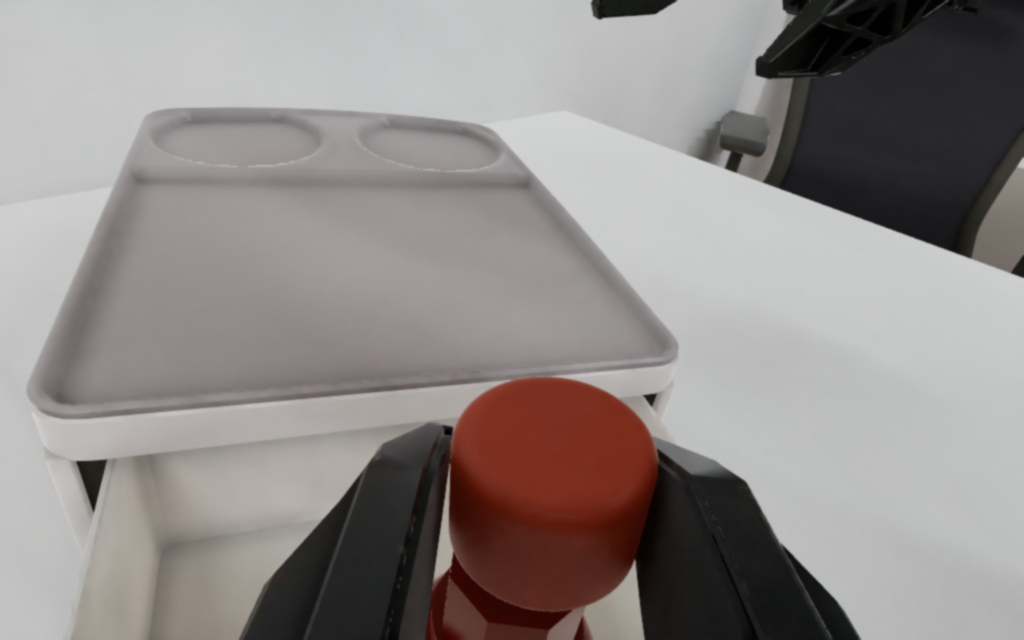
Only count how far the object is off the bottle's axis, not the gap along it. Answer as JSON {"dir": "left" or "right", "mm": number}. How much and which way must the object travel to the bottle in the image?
{"dir": "left", "mm": 2}
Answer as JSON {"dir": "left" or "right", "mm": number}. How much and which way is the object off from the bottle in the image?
{"dir": "right", "mm": 2}
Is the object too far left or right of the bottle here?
right
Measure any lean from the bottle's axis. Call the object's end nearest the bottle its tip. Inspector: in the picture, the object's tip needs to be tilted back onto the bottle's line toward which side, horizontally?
Left
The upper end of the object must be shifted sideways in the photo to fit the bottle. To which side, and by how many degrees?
Right, 4°
